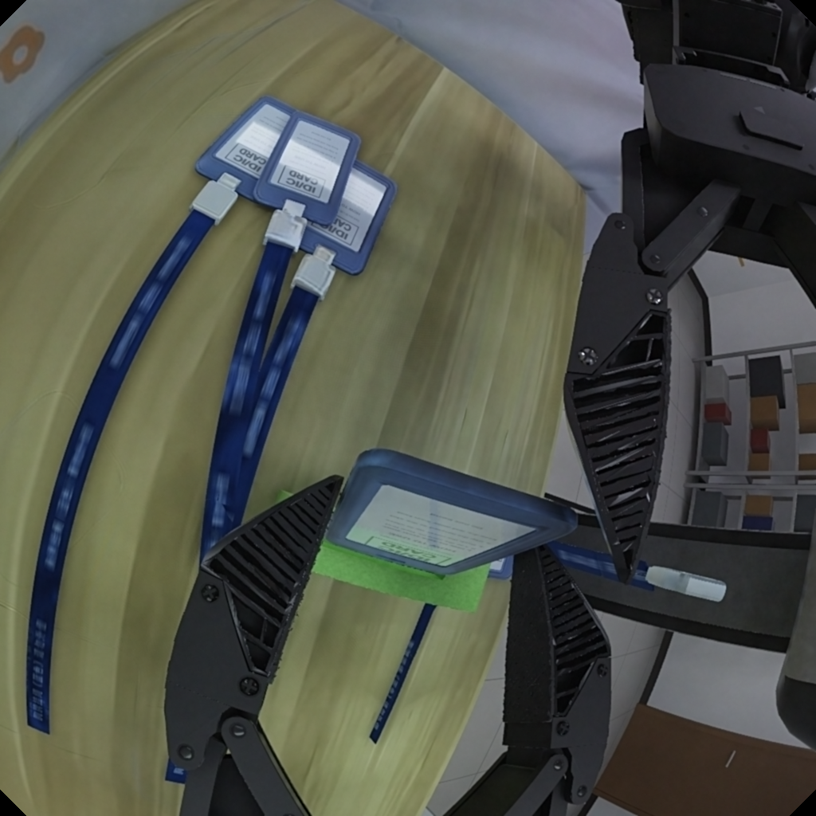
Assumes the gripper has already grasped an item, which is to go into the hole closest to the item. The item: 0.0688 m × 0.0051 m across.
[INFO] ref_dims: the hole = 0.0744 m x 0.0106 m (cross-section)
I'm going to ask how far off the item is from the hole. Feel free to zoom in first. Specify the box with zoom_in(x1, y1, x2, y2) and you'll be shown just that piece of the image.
zoom_in(200, 400, 610, 810)
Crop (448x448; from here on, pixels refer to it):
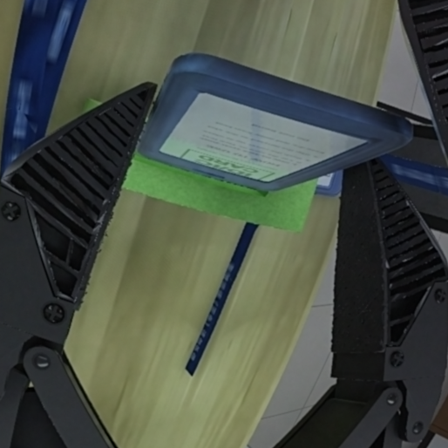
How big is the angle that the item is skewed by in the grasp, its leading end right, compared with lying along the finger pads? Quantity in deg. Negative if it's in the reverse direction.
-0.1
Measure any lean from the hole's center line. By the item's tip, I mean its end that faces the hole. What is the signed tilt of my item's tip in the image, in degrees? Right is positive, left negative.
-5.2°
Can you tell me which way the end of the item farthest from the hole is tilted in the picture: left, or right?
Right
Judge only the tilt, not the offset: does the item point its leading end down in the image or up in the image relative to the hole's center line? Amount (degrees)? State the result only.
Down, 18.8°
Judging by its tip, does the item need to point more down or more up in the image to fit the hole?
up
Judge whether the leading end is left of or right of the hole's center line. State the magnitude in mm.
Right, 2.5 mm
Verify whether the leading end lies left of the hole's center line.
No
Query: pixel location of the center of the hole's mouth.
(198, 168)
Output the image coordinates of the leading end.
(205, 170)
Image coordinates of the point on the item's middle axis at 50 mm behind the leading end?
(238, 150)
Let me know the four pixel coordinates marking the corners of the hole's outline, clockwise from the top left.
(127, 134), (273, 177), (266, 197), (120, 155)
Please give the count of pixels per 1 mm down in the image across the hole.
2.0
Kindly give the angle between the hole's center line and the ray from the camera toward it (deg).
12.8°
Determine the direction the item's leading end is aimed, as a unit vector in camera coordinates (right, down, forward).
[-0.28, 0.50, 0.82]
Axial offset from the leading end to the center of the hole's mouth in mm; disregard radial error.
Hard to tell when looking along the axis: probably 0 to 14 mm. A side view would settle it.
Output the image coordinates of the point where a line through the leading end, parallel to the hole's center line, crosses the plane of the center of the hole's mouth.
(204, 169)
